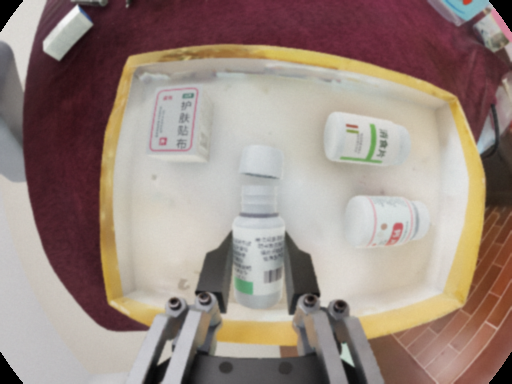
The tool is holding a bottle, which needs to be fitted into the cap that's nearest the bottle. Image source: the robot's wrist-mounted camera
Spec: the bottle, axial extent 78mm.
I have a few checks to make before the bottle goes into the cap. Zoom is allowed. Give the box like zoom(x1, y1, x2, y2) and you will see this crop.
zoom(190, 140, 360, 310)
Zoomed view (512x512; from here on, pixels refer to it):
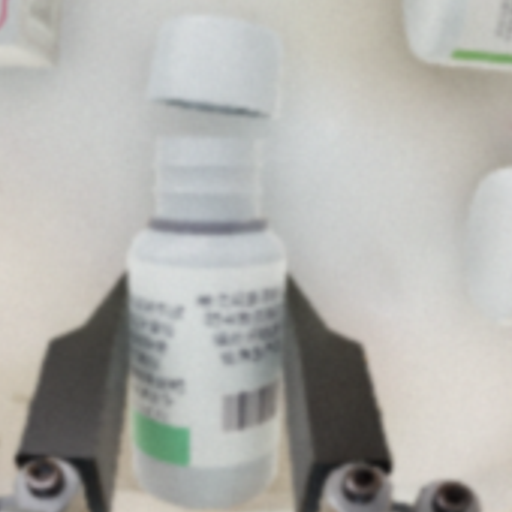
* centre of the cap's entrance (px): (212, 108)
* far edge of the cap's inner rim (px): (211, 111)
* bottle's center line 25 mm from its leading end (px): (207, 257)
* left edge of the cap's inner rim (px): (152, 100)
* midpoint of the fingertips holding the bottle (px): (207, 272)
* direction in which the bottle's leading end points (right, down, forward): [0.01, -1.00, 0.00]
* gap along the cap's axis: 0.6 cm
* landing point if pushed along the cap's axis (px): (212, 108)
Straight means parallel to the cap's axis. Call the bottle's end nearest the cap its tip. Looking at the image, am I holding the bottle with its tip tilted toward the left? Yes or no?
Yes
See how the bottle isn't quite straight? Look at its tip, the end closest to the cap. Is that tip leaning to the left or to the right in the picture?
Left
